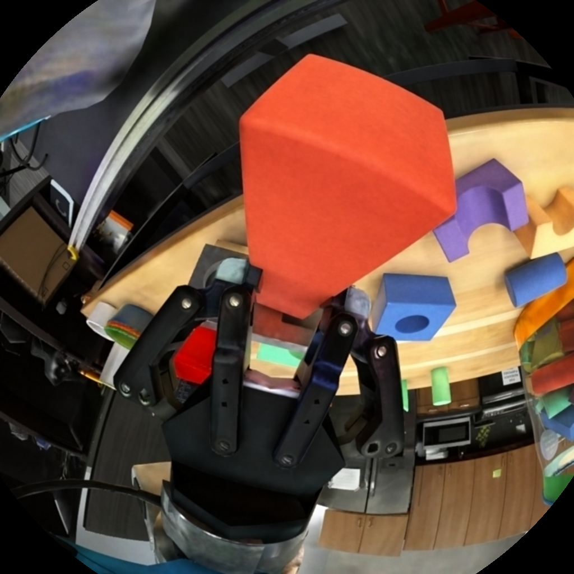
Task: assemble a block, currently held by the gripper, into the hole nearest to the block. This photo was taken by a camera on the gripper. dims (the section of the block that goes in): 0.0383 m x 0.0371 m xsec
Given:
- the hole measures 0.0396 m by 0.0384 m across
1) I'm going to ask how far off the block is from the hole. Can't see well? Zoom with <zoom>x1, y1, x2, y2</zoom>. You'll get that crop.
<zoom>140, 130, 400, 390</zoom>
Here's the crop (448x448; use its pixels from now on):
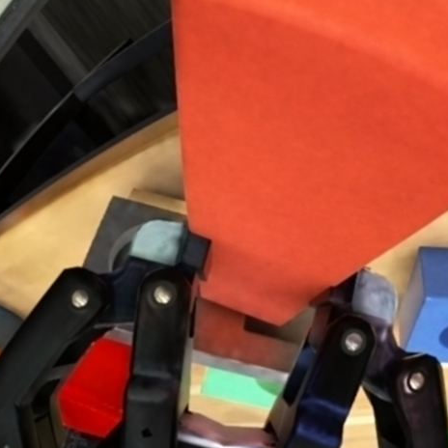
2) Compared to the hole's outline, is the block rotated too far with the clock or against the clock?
with
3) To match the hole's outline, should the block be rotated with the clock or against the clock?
against
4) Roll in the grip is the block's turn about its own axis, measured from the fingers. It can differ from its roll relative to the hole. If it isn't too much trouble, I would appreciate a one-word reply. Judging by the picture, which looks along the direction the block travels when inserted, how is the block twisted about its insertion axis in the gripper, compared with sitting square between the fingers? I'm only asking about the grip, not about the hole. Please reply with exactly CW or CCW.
CW
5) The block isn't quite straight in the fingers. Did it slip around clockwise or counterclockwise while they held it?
It slipped around clockwise, 6 degrees.
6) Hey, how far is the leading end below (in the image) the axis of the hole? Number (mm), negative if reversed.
-9.8
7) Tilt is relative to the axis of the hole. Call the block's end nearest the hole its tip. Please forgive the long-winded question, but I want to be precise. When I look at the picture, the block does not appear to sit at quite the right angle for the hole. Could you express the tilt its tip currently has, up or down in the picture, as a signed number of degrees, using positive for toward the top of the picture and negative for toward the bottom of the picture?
+10°
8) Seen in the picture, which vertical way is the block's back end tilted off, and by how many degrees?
Down, 10°
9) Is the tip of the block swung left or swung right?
It's swung right.
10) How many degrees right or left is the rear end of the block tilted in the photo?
5° left.
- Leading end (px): x=255, y=271
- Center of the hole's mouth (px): x=292, y=299
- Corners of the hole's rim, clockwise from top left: x=260, y=250, x=336, y=272, x=326, y=351, x=242, y=330
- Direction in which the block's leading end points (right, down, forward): [-0.11, 0.24, 0.97]
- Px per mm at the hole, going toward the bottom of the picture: 2.1
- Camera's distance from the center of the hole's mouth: 18.4 cm
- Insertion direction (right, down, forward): [-0.20, 0.40, 0.89]
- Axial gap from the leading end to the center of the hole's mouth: 5.2 mm
